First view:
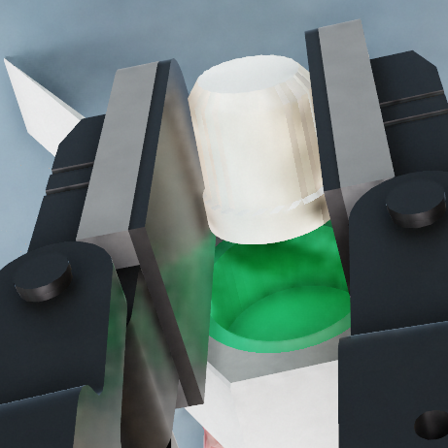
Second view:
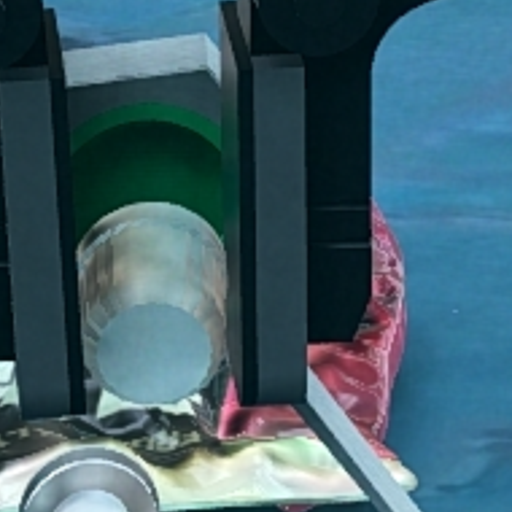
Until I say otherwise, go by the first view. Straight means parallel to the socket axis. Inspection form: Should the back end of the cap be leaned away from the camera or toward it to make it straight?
The back end should be leaned 12.9° toward the camera.

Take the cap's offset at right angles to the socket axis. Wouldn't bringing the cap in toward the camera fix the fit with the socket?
Yes
